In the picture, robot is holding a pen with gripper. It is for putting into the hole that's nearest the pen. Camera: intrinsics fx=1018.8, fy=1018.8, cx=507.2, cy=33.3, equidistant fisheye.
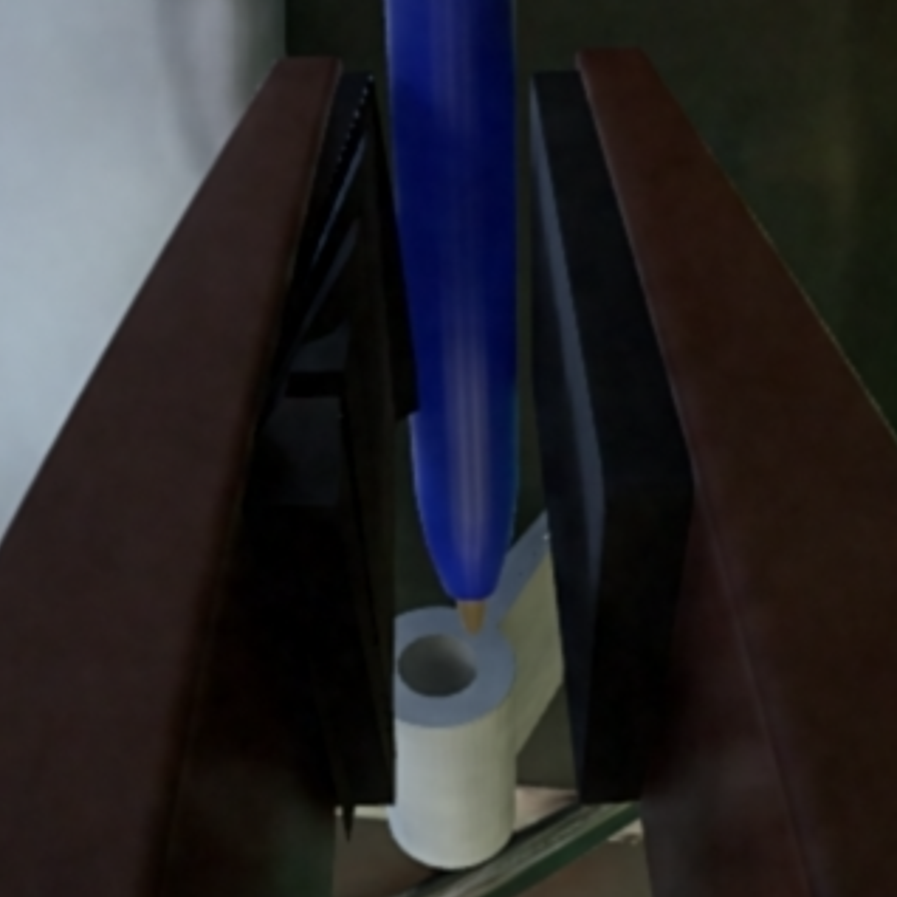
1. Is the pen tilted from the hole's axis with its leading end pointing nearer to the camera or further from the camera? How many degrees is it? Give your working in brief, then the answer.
If it were straight, the pen would be seen about 35° from end-on
It's seen about 39° from end-on
Its back end leans 39 - 35 = 4° further from the camera, so its leading end points nearer to the camera
So: 4 degrees nearer
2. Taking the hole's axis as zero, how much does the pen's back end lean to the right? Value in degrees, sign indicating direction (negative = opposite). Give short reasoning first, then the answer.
Leading end at (473, 637)
50 mm back along its center line: (453, 145)
If it were straight, that would be at (458, 166)
The difference has a component of 3.0 px to the left
At about 15.4 px/mm, that's 3.0 / 15.4 = 0.2 mm
Its back end leans asin(0.2 / 50) = 0° that way
So: 0
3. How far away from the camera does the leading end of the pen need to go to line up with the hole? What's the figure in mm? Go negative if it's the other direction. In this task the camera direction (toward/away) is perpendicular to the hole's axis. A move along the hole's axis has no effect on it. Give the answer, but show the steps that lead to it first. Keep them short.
Leading end at (473, 637), hole at (437, 665)
Gap along the axis ≈ 17.4 mm
Pushed straight in, it lands at (477, 727)
Its miss has a component of 64.7 px nearer to the camera
Scale that way ≈ 7.47 px/mm
Offset = 64.7 / 7.47 = 8.7 mm
So: 8.7
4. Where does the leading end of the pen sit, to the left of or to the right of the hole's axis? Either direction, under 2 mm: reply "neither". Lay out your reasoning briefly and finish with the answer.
Leading end at (473, 637), hole at (437, 665)
Gap along the axis ≈ 17.4 mm
Pushed straight in, it lands at (477, 727)
Its miss has a component of 35.1 px to the right
Scale that way ≈ 9.45 px/mm
Offset = 35.1 / 9.45 = 3.7 mm
So: right
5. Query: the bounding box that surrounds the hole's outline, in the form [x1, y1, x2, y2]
[397, 634, 478, 697]
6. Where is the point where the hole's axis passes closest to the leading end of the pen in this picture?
(429, 570)
